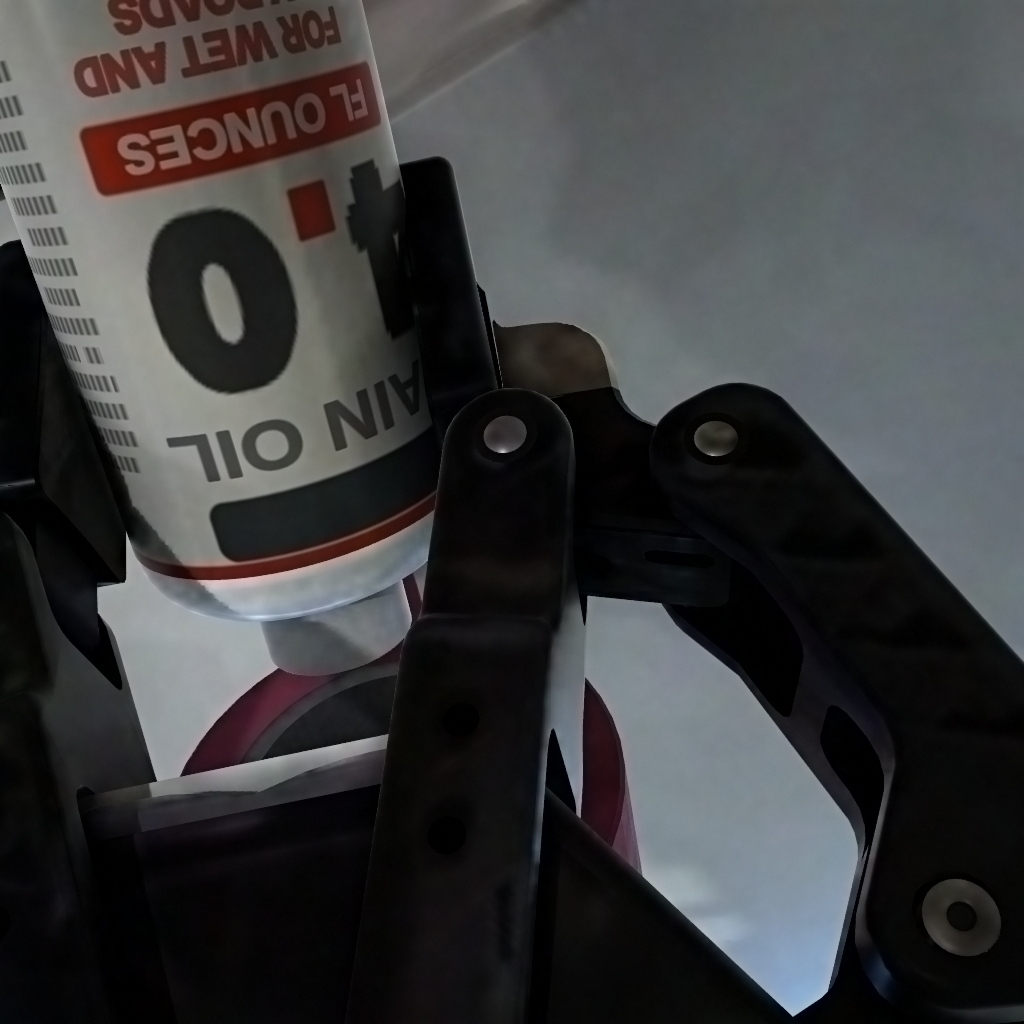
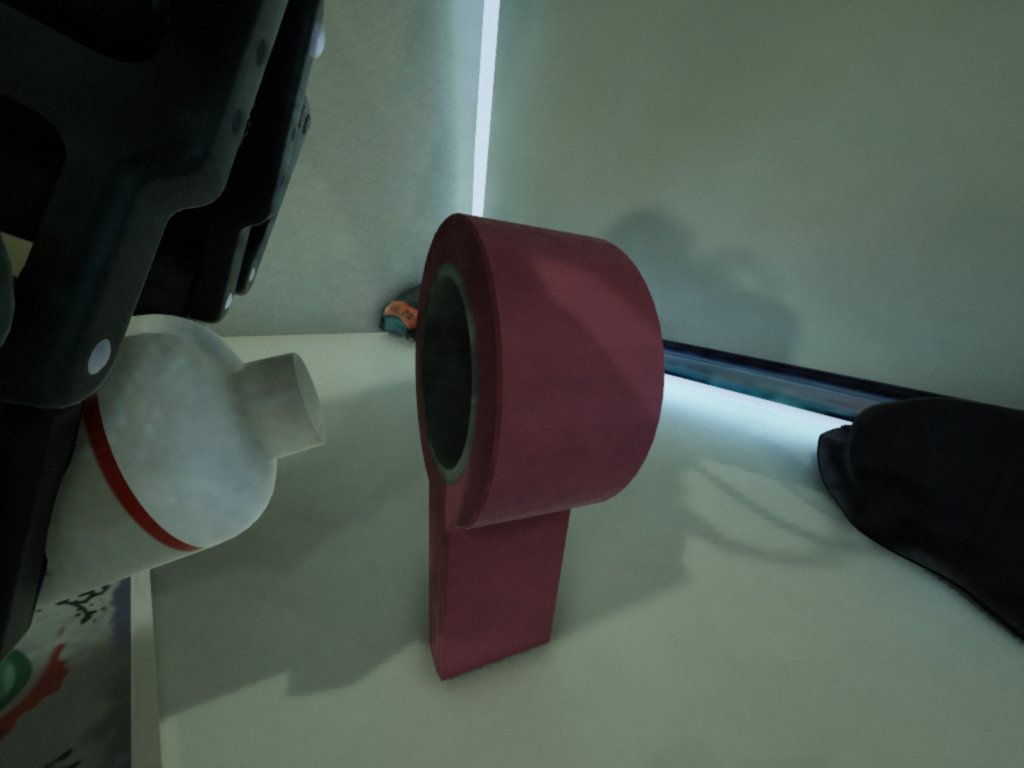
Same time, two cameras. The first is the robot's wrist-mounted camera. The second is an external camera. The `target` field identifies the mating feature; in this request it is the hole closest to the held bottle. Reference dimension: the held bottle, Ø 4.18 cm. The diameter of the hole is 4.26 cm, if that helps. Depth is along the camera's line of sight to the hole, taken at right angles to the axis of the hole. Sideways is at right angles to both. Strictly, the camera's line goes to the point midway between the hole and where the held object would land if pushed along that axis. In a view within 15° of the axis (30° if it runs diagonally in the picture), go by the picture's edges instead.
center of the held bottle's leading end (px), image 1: (341, 636)
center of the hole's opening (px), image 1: (389, 786)
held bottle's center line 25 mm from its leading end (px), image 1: (291, 462)
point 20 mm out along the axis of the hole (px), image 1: (355, 693)
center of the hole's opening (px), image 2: (441, 373)
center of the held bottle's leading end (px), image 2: (311, 398)
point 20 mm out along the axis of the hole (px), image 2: (344, 374)
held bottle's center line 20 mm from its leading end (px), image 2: (191, 430)
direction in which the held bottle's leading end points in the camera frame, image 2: [0.90, -0.28, 0.33]
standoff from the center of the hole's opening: 26.1 mm
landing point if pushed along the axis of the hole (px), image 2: (440, 393)
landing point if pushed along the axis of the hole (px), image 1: (386, 761)
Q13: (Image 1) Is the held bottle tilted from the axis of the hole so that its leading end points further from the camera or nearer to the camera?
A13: nearer
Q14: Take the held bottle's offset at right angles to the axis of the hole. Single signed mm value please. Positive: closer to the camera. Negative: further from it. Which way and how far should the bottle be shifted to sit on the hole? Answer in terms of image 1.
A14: 4.6
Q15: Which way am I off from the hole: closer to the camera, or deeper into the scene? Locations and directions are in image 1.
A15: Deeper into the scene.
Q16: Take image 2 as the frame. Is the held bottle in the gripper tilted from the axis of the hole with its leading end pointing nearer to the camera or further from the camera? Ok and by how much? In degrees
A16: nearer, 4°
